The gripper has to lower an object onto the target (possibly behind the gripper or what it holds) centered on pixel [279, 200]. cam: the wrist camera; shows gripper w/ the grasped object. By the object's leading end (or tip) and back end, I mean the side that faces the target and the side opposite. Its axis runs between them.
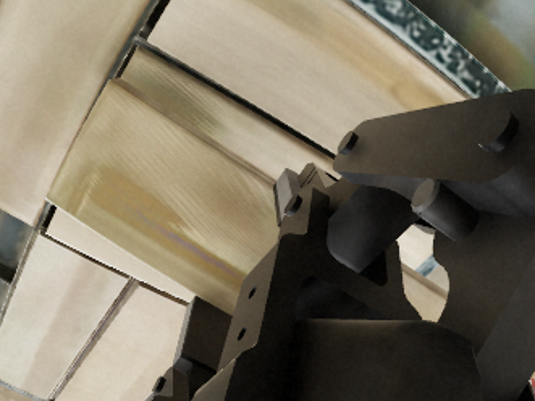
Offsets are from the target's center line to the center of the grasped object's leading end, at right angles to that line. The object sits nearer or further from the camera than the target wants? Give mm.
Further, 2 mm.
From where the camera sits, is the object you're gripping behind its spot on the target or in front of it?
Behind
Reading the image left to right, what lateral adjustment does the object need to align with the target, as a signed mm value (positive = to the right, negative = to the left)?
+4 mm
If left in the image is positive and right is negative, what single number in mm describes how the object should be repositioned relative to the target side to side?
-4 mm
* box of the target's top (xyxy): [79, 47, 450, 303]
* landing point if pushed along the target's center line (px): [270, 206]
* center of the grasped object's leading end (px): [272, 254]
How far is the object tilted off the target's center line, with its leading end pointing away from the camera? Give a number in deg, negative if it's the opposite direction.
18
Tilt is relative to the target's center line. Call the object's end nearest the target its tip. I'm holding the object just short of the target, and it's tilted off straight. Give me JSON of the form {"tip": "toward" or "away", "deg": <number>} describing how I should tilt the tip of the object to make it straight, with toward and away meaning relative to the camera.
{"tip": "toward", "deg": 18}
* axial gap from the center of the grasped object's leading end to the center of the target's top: 27 mm
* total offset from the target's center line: 4 mm
